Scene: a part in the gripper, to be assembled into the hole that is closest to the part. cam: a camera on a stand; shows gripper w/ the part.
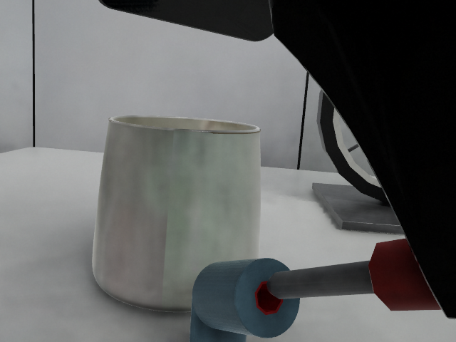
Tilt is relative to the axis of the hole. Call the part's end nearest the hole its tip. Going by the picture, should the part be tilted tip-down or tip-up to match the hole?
tip-up
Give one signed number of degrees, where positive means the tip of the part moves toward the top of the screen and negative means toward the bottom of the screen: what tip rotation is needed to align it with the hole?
4
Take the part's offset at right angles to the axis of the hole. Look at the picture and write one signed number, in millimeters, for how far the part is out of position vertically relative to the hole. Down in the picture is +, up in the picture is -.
-4 mm
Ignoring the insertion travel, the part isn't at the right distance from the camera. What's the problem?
It's too close to the camera.
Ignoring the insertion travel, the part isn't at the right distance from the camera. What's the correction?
Move it farther from the camera.
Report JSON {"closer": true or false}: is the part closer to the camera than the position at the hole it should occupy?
{"closer": true}
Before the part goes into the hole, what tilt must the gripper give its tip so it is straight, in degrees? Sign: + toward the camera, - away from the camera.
-7°
